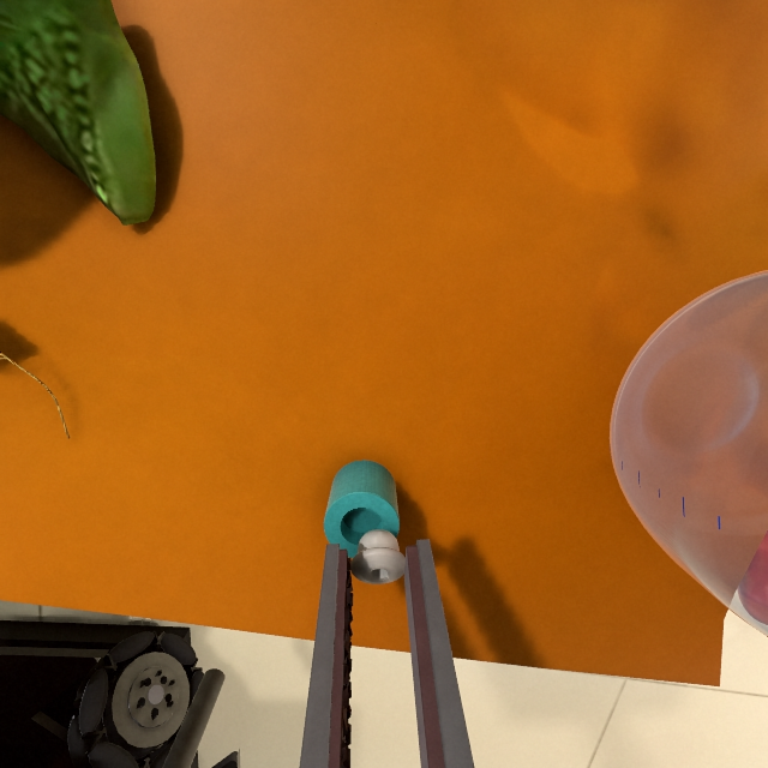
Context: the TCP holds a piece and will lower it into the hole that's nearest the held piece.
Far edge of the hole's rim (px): (361, 545)
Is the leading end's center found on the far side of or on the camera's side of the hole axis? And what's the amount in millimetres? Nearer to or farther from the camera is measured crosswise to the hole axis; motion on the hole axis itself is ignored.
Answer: Far side, 2.5 mm
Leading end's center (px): (378, 538)
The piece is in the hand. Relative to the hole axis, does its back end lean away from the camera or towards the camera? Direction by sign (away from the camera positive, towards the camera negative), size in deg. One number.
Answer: 21
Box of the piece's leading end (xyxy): [359, 527, 396, 549]
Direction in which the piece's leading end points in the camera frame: [-0.04, -0.57, 0.82]
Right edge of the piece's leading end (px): (396, 538)
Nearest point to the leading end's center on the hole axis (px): (361, 531)
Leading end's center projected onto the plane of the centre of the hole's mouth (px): (377, 533)
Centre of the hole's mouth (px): (361, 526)
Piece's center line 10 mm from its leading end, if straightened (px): (378, 560)
